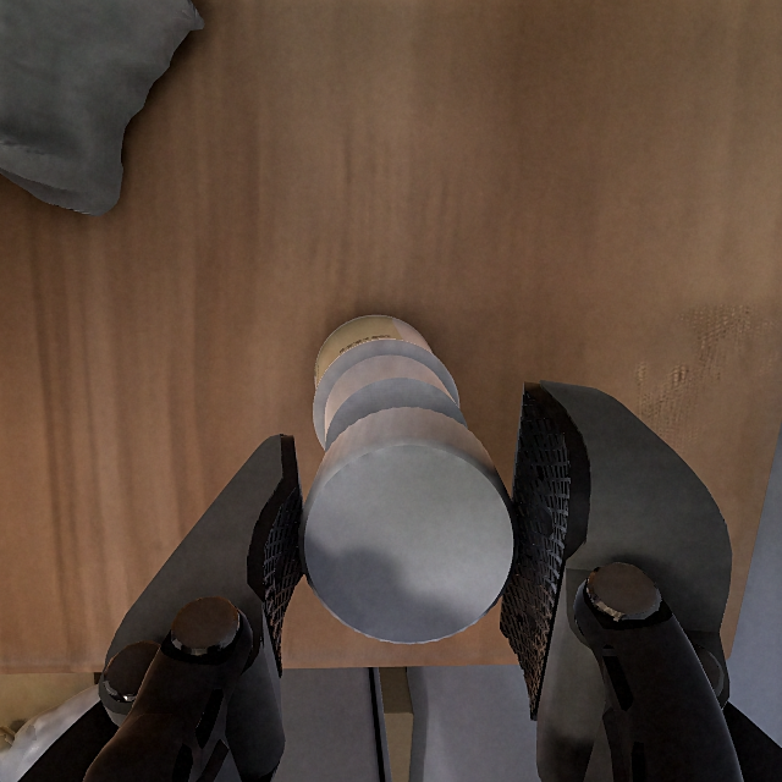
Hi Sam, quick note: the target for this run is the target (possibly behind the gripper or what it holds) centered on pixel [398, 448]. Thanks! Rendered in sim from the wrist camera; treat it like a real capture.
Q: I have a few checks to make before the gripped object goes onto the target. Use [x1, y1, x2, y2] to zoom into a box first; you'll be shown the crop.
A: [210, 260, 570, 620]
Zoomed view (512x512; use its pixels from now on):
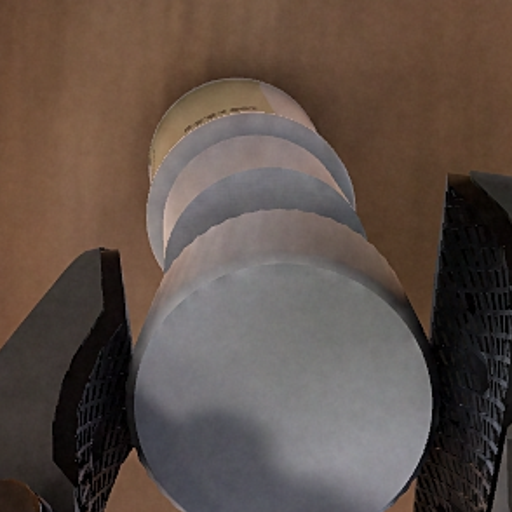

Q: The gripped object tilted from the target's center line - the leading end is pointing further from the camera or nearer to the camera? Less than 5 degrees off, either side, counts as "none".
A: further

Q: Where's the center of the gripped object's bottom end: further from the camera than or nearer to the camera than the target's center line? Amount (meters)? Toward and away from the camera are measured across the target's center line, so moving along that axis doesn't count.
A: further, 0.0038 m

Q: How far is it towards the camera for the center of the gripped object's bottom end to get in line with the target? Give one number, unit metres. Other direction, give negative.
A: 0.0038

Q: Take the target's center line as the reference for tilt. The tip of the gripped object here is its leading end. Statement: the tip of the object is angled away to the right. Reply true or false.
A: true

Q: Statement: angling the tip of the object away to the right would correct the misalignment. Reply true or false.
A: false

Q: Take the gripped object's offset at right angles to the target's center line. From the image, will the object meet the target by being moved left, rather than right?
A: No
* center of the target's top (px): (267, 267)
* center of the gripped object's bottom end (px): (280, 337)
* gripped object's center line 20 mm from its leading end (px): (282, 394)
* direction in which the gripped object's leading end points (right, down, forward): [0.01, -0.18, 0.98]
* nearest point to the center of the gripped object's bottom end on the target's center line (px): (281, 310)
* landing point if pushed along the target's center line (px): (266, 291)
